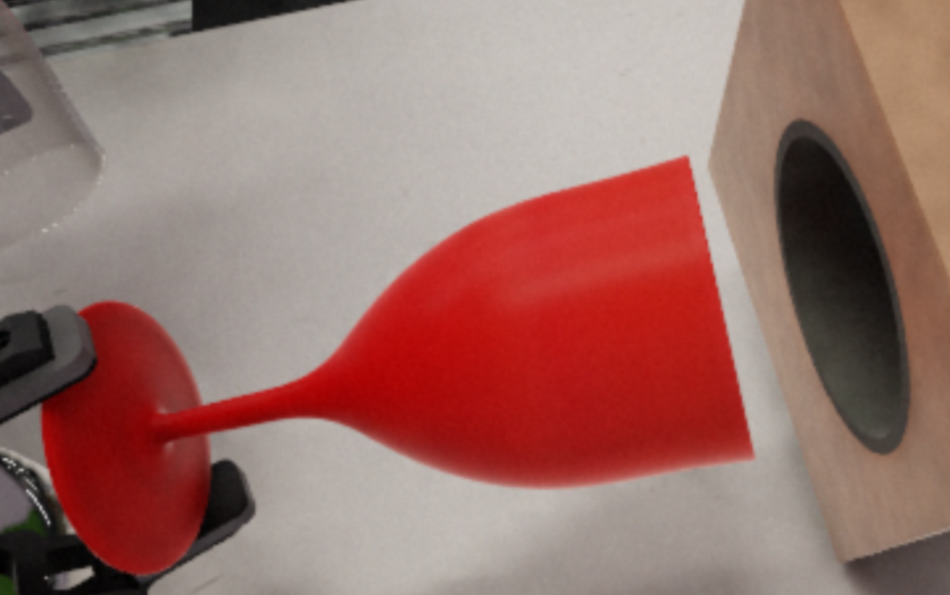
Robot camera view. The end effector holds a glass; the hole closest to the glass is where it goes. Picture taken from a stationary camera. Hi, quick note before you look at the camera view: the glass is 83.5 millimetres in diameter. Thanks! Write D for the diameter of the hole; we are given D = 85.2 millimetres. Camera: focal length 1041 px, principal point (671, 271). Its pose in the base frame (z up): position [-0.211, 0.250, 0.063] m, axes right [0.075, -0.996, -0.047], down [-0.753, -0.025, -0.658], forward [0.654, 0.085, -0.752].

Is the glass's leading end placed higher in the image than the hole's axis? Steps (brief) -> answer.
Leading end at (722, 306), hole at (833, 287)
Gap along the axis ≈ 32.1 mm
Pushed straight in, it lands at (833, 277)
Its miss has a component of 10.1 px up in the image
Scale that way ≈ 3.63 px/mm
Offset = 10.1 / 3.63 = 2.8 mm
=> Yes
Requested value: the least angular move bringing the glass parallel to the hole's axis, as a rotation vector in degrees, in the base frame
[7, 3, 8]
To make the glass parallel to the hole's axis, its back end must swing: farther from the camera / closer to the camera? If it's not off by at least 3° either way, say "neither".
Closer
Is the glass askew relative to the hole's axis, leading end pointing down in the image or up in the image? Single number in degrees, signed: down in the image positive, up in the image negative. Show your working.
Leading end at (722, 306)
50 mm back along its center line: (542, 346)
If it were straight, that would be at (541, 353)
The difference has a component of 7.3 px up in the image
At about 3.75 px/mm, that's 7.3 / 3.75 = 1.9 mm
Its back end leans asin(1.9 / 50) = 2° that way, so its leading end points down in the image
=> 2
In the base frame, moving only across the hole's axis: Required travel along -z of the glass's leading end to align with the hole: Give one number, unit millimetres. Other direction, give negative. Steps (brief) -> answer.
Move down in the image ≈ 2.8 mm, along [-0.74, -0.28, -0.61]
Move farther from the camera ≈ 2.5 mm, along [0.57, 0.22, -0.79]
z: 2.8 × -0.61 + 2.5 × -0.79 = -3.7 mm
=> 3.7
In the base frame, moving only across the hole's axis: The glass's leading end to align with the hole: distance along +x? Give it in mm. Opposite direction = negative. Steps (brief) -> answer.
Move down in the image ≈ 2.8 mm, along [-0.74, -0.28, -0.61]
Move farther from the camera ≈ 2.5 mm, along [0.57, 0.22, -0.79]
x: 2.8 × -0.74 + 2.5 × 0.57 = -0.6 mm
=> -0.6
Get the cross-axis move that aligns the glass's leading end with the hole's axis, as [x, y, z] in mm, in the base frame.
[-0.6, -0.2, -3.7]
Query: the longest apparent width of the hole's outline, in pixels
310 px
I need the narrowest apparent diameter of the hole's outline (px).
93 px
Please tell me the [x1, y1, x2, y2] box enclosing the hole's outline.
[779, 136, 901, 437]
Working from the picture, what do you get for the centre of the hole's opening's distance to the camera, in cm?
29.2 cm
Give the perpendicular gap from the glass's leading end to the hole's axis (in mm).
3.8 mm
